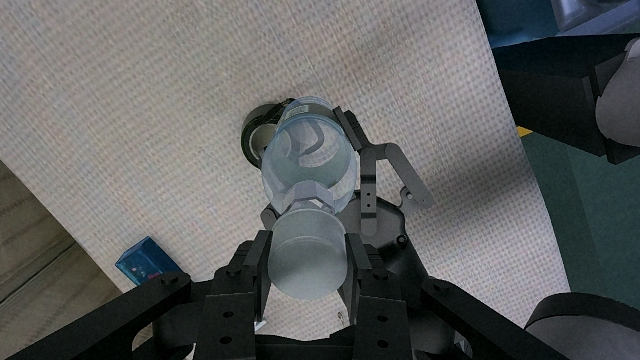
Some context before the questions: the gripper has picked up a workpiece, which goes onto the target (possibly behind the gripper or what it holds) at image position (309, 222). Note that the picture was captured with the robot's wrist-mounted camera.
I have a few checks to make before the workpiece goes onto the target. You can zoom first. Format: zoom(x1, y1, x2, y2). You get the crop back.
zoom(250, 170, 370, 290)
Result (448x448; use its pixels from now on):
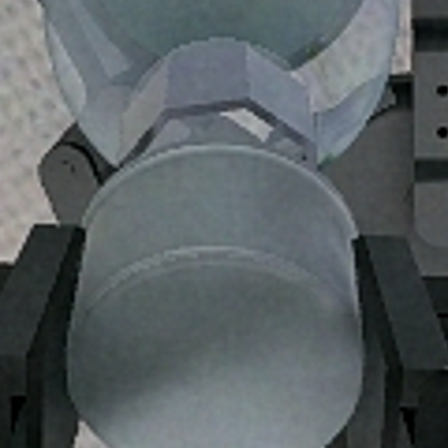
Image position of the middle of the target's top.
(221, 195)
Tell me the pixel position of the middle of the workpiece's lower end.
(219, 256)
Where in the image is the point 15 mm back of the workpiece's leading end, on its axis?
(216, 337)
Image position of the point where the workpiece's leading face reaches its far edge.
(217, 367)
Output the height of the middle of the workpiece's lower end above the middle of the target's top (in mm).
7.2
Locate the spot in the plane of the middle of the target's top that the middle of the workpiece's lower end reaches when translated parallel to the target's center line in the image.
(219, 226)
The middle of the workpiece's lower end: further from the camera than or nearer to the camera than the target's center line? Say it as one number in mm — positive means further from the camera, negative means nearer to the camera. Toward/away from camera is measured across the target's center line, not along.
4.5
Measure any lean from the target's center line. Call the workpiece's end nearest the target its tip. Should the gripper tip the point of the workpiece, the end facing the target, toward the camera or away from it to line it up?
Away from it
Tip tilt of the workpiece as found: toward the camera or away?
As found, the tip is tilted 4.7° toward the camera.
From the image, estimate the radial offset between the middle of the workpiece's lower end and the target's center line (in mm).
4.5
